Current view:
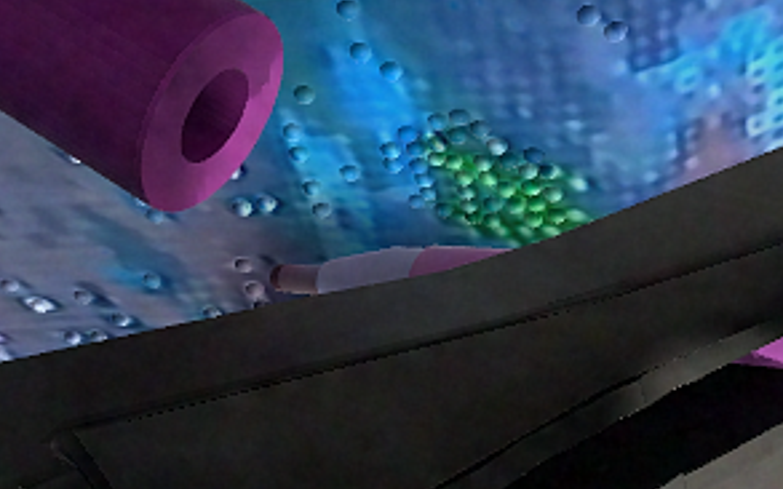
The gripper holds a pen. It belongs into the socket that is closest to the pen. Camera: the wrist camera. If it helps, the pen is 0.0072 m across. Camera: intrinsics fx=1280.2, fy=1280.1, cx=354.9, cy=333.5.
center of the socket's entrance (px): (215, 116)
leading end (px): (276, 277)
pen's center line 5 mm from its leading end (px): (320, 280)
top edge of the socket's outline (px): (242, 70)
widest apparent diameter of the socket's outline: 106 px
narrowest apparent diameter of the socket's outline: 50 px
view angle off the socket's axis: 62.0°
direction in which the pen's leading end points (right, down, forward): [-0.80, -0.08, 0.59]
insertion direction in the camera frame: [-0.80, -0.51, 0.30]
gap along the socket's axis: 13 mm
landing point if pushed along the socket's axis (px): (170, 209)
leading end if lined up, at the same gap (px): (325, 182)

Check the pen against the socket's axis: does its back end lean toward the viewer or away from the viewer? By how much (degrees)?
20.6° toward

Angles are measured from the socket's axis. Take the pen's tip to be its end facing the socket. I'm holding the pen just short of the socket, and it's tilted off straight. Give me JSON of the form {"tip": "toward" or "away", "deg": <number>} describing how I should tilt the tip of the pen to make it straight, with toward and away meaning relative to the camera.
{"tip": "toward", "deg": 20.6}

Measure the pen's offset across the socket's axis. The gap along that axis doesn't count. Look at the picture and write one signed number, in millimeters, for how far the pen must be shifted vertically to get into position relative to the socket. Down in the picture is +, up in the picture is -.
-9 mm

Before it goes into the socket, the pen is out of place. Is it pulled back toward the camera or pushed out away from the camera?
Pushed out

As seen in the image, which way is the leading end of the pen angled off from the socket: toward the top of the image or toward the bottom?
bottom
